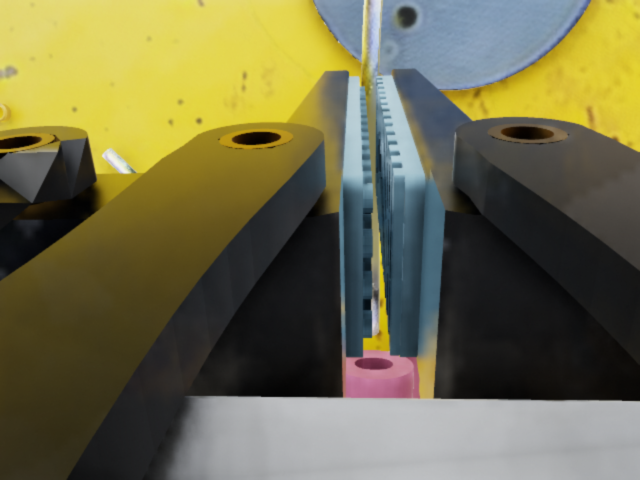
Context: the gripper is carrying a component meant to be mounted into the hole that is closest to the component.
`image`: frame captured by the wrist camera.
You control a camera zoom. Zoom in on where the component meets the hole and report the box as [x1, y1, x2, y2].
[210, 180, 440, 410]
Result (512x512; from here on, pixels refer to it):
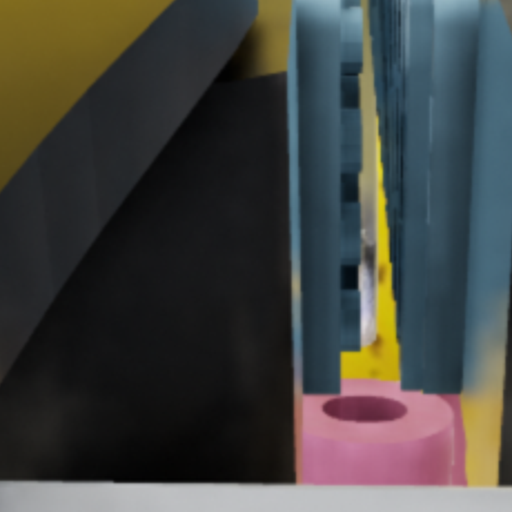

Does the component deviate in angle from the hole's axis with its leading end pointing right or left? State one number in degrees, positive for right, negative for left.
0

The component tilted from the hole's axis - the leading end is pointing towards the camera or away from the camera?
Away

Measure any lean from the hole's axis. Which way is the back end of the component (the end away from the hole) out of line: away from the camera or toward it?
Toward it

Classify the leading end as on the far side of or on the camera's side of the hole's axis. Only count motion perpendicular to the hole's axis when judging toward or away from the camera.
Camera's side

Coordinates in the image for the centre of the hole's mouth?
(364,408)

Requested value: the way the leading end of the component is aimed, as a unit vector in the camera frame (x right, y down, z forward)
[0.02, 0.91, 0.42]

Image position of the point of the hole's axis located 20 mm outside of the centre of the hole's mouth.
(369,227)

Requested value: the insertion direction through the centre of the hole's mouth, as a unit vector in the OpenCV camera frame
[-0.01, 0.99, 0.16]

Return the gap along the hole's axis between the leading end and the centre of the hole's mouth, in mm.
9 mm
